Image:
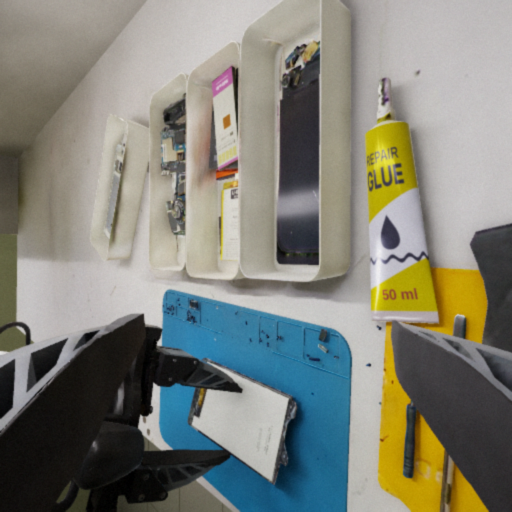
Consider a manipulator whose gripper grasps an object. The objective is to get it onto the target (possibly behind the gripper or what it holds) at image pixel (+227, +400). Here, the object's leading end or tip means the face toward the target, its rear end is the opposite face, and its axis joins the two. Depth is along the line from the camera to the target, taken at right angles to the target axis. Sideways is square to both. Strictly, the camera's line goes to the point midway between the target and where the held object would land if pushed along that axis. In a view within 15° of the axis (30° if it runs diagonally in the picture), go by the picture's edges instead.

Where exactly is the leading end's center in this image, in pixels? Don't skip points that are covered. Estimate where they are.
(231, 410)

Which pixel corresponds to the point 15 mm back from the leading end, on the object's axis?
(219, 410)

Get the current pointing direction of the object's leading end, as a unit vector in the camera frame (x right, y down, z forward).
[0.72, 0.26, 0.65]

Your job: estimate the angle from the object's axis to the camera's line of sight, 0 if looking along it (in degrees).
49°

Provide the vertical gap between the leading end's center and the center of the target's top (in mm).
15.6 mm

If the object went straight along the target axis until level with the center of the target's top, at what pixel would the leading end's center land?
(244, 406)

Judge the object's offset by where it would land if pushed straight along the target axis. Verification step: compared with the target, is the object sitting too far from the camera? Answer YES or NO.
NO

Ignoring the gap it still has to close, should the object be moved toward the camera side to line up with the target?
No

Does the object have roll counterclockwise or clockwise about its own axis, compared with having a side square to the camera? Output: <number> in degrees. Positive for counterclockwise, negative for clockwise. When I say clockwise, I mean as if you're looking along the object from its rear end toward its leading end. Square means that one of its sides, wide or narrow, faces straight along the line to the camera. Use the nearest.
-19

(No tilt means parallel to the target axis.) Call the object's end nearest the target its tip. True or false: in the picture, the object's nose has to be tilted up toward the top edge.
True

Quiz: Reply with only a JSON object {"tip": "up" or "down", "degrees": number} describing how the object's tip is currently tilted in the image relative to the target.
{"tip": "down", "degrees": 12}

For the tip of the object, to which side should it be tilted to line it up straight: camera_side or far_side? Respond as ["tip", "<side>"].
["tip", "camera_side"]

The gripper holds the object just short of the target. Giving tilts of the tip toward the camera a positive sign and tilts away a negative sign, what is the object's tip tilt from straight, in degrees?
-8°
